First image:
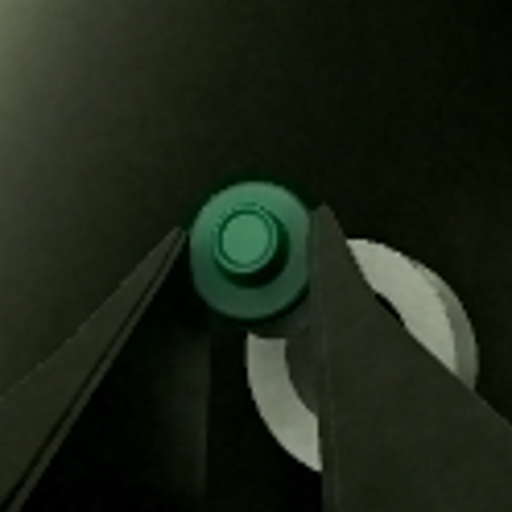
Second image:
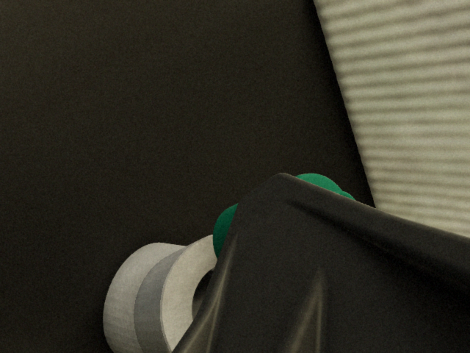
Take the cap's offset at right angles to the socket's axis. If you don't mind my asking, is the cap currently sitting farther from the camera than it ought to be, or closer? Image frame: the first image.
farther
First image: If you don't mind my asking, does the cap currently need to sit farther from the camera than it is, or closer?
closer
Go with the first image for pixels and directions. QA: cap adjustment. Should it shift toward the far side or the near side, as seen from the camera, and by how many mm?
Near side, 10 mm
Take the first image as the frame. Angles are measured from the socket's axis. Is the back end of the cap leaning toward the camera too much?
Yes
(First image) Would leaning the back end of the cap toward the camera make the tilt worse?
Yes
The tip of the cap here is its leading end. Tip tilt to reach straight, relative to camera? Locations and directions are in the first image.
9° toward the camera.
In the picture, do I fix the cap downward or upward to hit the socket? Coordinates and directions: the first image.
Fix it downward in the picture.
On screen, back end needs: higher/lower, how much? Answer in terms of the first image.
Lower, 9°
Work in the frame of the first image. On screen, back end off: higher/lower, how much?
Higher, 9°
